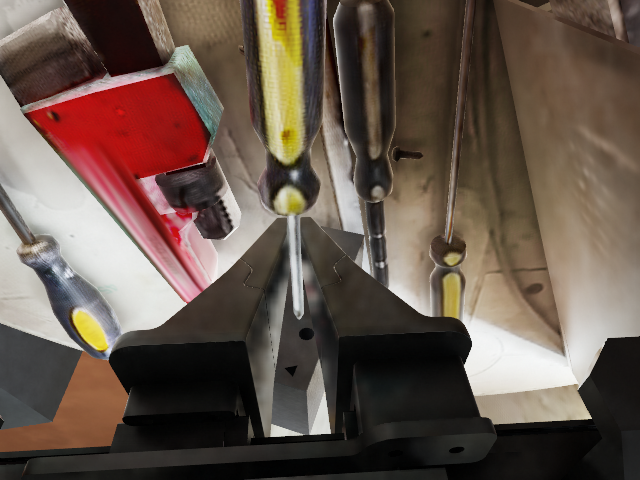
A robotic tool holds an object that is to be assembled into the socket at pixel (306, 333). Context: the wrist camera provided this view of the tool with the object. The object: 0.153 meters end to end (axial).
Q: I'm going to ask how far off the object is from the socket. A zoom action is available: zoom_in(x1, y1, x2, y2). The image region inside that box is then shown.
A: zoom_in(240, 250, 340, 350)
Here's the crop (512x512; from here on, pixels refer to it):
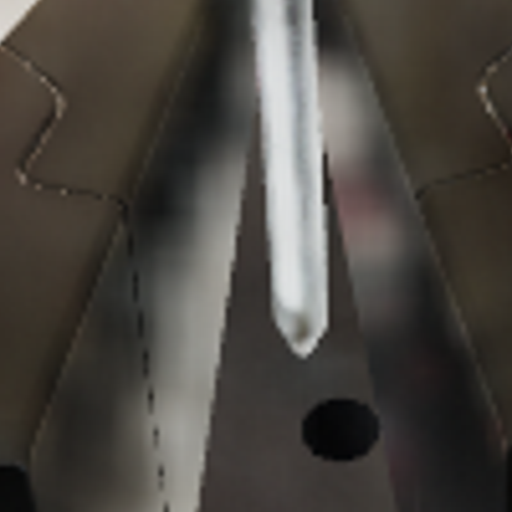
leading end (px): (303, 347)
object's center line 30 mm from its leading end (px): (296, 107)
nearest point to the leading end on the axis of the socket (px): (340, 428)
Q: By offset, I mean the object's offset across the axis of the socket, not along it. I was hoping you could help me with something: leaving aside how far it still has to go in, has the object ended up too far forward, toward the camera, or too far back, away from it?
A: back
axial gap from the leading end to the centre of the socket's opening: 0 mm
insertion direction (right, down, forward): [0.01, 0.73, 0.68]
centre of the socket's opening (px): (340, 429)
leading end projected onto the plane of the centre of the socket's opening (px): (303, 348)
